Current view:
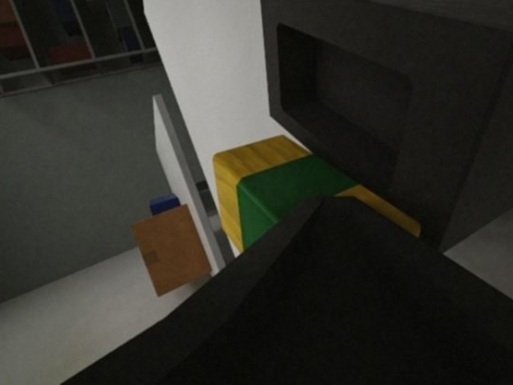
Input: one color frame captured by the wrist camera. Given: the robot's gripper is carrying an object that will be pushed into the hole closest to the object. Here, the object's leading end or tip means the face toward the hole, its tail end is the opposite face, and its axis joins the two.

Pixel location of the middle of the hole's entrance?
[326, 98]

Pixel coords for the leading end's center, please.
[335, 209]

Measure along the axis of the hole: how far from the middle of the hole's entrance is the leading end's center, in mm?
5 mm

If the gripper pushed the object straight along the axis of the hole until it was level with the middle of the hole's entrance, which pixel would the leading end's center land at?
[352, 201]

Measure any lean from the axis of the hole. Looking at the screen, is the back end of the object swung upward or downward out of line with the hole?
upward

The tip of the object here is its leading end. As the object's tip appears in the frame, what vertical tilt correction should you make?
Tip tilted up

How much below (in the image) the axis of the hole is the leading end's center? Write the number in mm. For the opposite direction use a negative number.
26

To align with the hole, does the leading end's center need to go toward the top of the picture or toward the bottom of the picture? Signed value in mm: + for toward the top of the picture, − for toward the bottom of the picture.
26

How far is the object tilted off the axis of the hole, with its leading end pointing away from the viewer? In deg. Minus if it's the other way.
6

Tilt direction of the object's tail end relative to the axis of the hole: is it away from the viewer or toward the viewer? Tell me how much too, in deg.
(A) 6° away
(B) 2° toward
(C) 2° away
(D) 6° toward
D

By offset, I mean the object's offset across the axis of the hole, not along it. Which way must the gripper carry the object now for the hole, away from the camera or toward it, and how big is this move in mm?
Toward the camera, 6 mm.

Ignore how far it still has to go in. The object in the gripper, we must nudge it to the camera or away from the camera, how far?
To the camera, 6 mm.

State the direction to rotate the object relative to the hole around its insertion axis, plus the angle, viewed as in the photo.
clockwise, 5°

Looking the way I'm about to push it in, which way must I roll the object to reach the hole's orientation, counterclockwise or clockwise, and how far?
Clockwise, 5°.

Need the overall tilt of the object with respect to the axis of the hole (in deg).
6°
